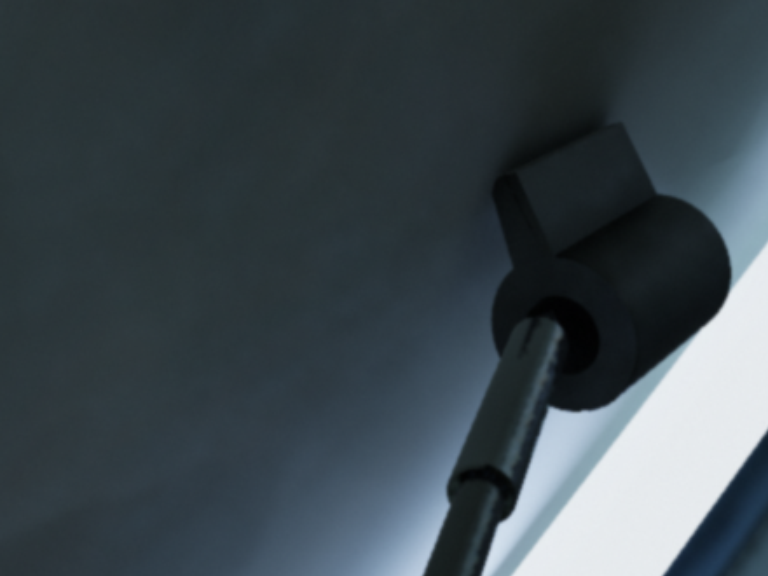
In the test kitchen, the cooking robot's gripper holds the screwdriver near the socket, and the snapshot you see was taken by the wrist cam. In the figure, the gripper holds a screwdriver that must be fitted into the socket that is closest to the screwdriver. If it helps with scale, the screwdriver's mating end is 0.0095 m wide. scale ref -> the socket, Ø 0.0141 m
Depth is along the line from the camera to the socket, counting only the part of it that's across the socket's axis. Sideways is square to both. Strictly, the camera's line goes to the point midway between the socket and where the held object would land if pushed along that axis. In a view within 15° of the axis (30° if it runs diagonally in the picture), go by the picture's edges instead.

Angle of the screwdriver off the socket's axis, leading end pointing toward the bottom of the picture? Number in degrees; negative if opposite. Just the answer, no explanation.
-15
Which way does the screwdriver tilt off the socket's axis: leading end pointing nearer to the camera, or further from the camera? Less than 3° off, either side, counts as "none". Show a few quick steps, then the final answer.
Leading end at (550, 313)
50 mm back along its center line: (495, 468)
If it were straight, that would be at (379, 427)
The difference has a component of 59.4 px nearer to the camera
At about 5.63 px/mm, that's 59.4 / 5.63 = 10.6 mm
Its back end leans asin(10.6 / 50) = 12° that way, so its leading end points further from the camera
=> Further
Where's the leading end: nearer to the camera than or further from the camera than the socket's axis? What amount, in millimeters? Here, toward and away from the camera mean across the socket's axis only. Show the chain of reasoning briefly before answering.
Leading end at (550, 313), socket at (561, 335)
Gap along the axis ≈ 3.4 mm
Pushed straight in, it lands at (560, 307)
Its miss has a component of 14.5 px nearer to the camera
Scale that way ≈ 4.96 px/mm
Offset = 14.5 / 4.96 = 2.9 mm
=> Nearer, 2.9 mm
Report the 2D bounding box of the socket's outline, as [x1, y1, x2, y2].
[525, 295, 599, 374]
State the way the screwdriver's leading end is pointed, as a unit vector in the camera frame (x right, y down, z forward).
[0.17, -0.39, 0.90]
